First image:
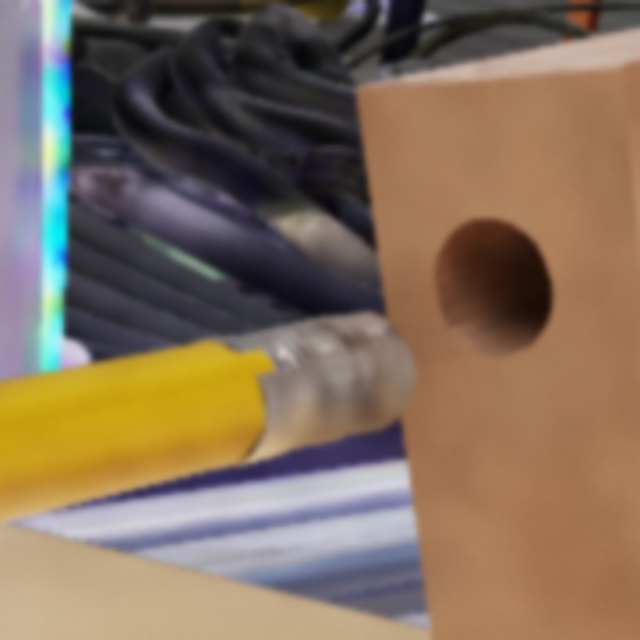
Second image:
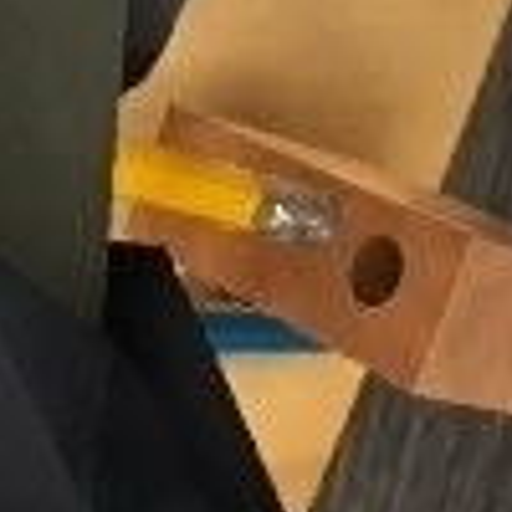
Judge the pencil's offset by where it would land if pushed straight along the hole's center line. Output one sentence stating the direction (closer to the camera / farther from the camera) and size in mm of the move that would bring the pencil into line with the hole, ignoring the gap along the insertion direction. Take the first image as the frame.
Move it 4.7 mm closer to the camera.
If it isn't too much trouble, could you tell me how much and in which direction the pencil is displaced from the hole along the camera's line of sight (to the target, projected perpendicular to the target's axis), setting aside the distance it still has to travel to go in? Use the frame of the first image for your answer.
4.7 mm away from the camera
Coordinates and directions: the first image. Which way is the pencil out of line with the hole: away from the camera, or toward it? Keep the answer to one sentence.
It is out of line away from the camera.
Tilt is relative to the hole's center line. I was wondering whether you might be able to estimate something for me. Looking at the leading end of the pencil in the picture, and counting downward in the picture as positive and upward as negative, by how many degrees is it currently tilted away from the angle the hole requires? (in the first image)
+4°
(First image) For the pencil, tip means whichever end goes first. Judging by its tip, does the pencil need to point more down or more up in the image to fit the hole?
up
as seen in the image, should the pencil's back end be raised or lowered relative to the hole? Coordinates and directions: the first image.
it should be lowered.
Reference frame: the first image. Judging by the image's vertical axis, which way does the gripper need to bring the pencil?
Up
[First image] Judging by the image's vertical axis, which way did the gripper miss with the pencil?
Down
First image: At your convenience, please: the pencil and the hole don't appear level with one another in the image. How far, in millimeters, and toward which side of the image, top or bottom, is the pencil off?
Toward the bottom, 2.5 mm
